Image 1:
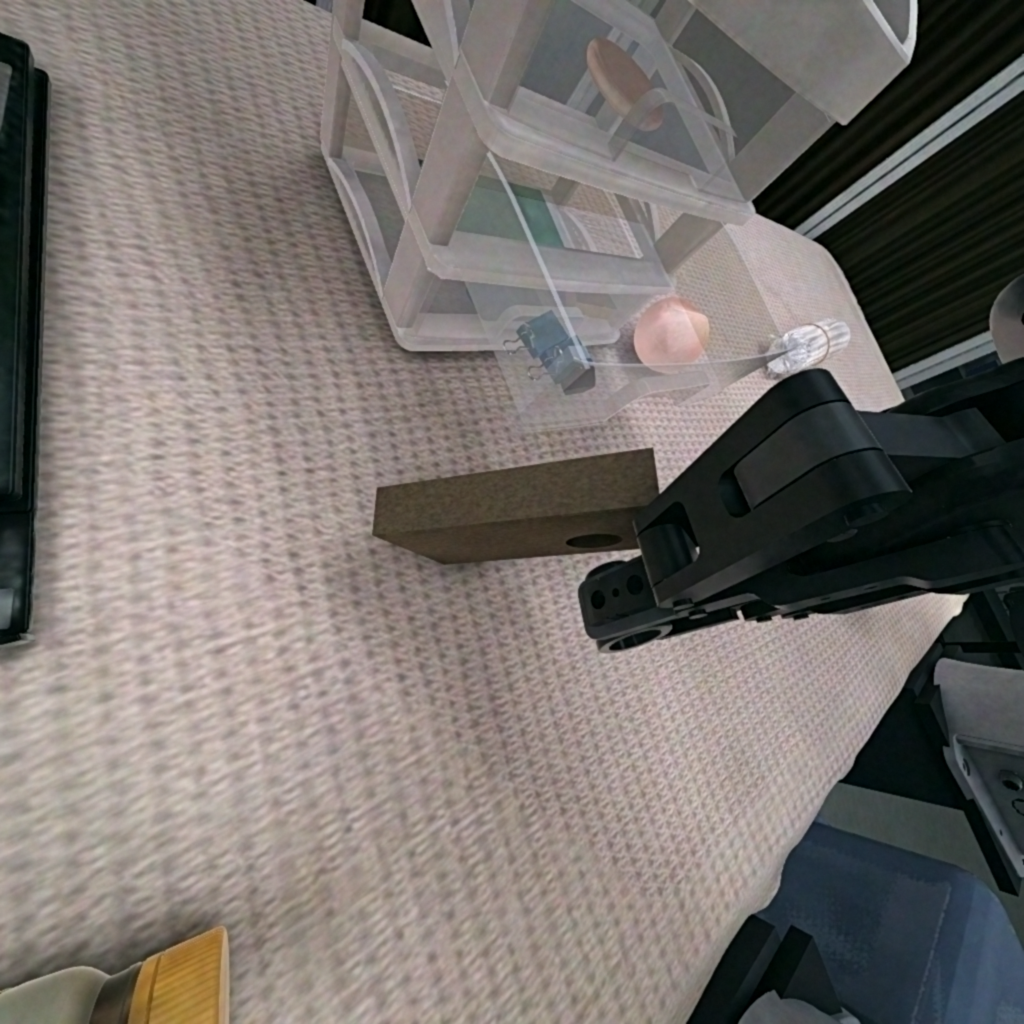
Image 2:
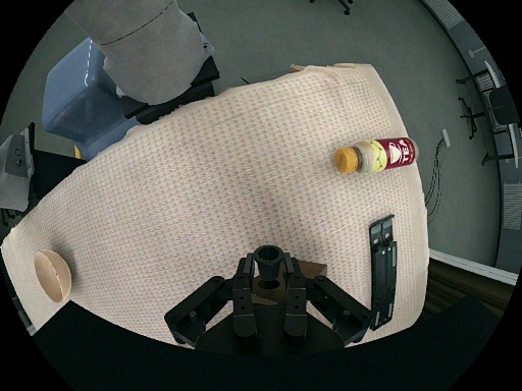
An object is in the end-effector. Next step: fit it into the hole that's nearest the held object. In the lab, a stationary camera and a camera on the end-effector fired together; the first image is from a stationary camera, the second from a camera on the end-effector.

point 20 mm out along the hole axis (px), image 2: [268, 268]
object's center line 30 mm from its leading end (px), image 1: [634, 639]

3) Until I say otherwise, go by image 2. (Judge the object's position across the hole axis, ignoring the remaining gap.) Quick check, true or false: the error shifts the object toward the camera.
True

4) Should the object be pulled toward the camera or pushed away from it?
pushed
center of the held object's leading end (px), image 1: [606, 570]

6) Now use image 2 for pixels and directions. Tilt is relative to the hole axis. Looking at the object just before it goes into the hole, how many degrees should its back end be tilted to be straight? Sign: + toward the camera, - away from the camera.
-19.8°
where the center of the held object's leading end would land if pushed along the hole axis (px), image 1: [603, 538]
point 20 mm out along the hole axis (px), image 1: [597, 586]
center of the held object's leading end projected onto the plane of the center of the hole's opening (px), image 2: [268, 286]
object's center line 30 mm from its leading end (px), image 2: [268, 253]
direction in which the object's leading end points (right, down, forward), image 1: [-0.24, -0.81, 0.54]
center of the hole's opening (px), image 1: [593, 541]
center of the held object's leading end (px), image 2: [268, 275]
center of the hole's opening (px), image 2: [268, 283]
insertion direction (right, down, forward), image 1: [-0.01, -0.95, 0.32]

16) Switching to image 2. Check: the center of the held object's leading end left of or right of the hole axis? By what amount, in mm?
right, 0.2 mm
